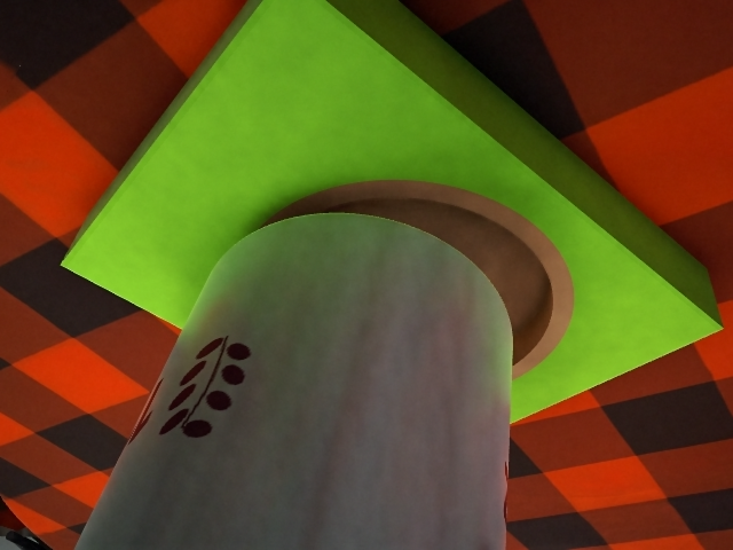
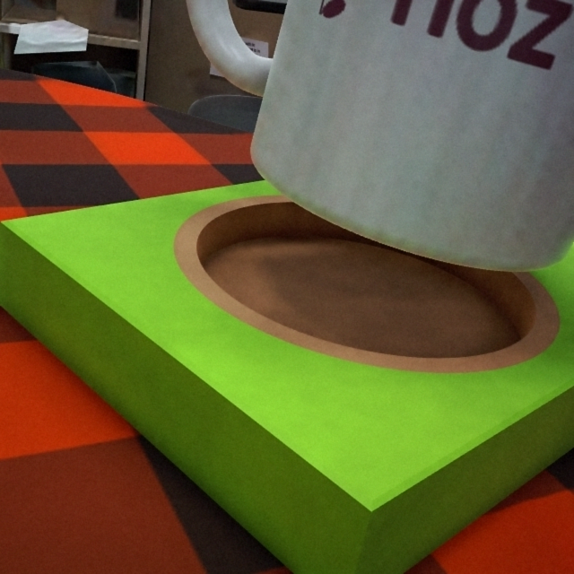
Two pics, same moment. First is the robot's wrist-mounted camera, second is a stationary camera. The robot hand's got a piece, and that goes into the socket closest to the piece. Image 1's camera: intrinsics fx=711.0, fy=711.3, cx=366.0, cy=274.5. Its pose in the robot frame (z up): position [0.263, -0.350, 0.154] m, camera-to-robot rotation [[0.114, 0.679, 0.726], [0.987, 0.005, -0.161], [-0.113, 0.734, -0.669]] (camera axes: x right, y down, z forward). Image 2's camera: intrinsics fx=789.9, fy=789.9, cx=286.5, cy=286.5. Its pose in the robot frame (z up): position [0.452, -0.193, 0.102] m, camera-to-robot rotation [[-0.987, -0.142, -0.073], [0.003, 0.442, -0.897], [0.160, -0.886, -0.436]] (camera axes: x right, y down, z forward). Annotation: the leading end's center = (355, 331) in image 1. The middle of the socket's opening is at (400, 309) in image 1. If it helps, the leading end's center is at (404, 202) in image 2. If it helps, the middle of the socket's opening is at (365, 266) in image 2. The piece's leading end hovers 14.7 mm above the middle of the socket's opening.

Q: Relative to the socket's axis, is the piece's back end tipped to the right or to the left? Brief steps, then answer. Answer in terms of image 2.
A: Leading end at (404, 202)
30 mm back along its center line: (443, 87)
If it were straight, that would be at (432, 85)
The difference has a component of 11.8 px to the right
At about 4.21 px/mm, that's 11.8 / 4.21 = 2.8 mm
Its back end leans asin(2.8 / 30) = 5° that way, so its leading end points to the left
Answer: Right

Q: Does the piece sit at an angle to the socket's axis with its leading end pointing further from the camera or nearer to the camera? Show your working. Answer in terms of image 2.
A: If it were straight, the piece would be seen about 72° from end-on
It's seen about 75° from end-on
Its back end leans 75 - 72 = 3° further from the camera, so its leading end points nearer to the camera
Answer: Nearer

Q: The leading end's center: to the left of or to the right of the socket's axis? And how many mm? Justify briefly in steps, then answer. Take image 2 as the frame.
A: Leading end at (404, 202), socket at (365, 266)
Gap along the axis ≈ 14.7 mm
Pushed straight in, it lands at (391, 254)
Its miss has a component of 23.0 px to the right
Scale that way ≈ 3.91 px/mm
Offset = 23.0 / 3.91 = 5.9 mm
Answer: 5.9 mm right

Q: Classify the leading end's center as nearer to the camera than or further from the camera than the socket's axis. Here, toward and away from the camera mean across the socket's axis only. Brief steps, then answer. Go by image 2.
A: Image 2: leading end at (404, 202), socket at (365, 266)
Image 1: leading end at (355, 331), socket at (400, 309)
Let g be the gap along the axis, d the offset away from image 2's camera, and s the offset to the right in image 2
s ≈ 5.9 mm
In image 2 it looks 18.1 mm out along the axis: 0.92 g + 0.39 d - 0.01 s = 18.1
In image 1 it looks -11.4 mm across the axis (right is positive): -1.0 d + 0.05 s = -11.4
Solving: g = 14.8 mm, d = 11.7 mm
Answer: Further
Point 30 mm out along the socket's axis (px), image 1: (391, 397)
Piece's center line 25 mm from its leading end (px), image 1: (337, 405)
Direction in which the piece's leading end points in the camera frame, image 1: [0.16, -0.66, 0.73]
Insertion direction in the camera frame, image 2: [-0.16, 0.89, 0.44]
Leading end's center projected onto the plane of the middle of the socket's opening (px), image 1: (361, 290)
